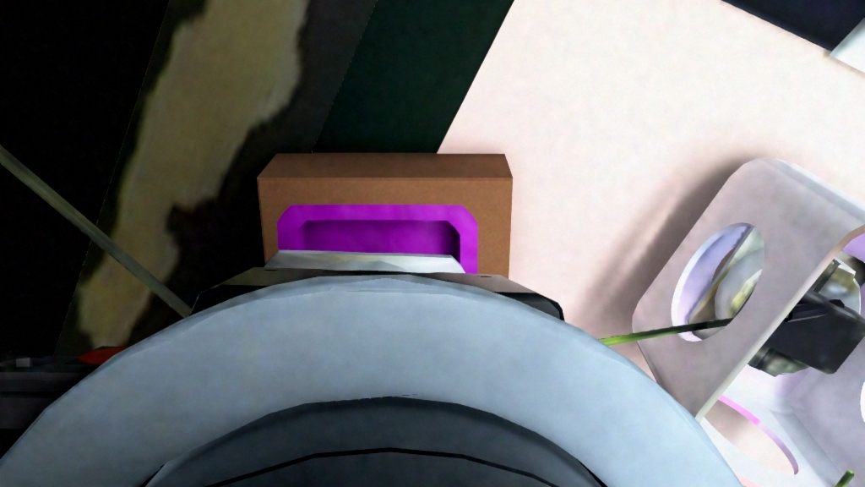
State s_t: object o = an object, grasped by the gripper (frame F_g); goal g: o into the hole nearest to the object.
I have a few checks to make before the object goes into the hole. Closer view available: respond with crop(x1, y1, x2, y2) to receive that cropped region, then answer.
crop(220, 100, 580, 460)
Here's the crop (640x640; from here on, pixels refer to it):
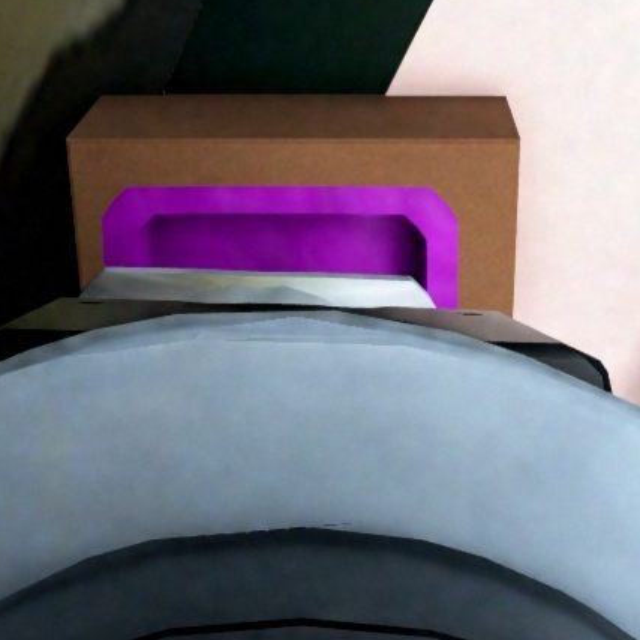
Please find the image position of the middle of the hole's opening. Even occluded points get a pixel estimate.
(283, 339)
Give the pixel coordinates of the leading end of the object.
(255, 417)
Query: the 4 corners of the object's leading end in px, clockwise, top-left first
(75, 261), (439, 272), (416, 556), (83, 552)
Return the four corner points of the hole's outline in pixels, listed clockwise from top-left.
(130, 213), (428, 213), (425, 457), (149, 456)
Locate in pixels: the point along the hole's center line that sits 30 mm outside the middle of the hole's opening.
(268, 420)
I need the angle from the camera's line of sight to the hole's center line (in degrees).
26°
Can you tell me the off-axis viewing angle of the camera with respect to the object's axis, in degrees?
28°
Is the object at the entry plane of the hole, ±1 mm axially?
no
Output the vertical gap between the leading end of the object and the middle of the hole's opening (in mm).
44.0 mm
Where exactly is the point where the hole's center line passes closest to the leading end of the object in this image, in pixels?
(260, 466)
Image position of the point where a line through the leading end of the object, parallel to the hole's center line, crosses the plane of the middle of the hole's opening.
(279, 298)
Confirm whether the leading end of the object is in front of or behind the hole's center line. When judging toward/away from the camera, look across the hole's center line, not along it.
in front
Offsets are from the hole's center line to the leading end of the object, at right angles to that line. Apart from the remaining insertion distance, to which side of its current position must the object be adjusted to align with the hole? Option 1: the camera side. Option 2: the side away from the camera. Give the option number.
2
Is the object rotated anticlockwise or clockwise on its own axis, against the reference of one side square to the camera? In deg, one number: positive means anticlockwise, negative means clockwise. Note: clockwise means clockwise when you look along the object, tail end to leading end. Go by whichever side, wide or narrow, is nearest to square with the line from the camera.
1
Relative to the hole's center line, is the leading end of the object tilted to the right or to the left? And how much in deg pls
left, 4°
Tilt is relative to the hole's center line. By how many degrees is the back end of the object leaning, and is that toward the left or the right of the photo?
4°, toward the right.
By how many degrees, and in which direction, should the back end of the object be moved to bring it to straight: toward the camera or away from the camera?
2°, away from the camera
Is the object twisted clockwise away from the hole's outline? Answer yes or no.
Yes
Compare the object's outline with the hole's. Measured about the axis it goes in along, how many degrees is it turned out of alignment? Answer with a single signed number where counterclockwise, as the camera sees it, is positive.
-4 degrees
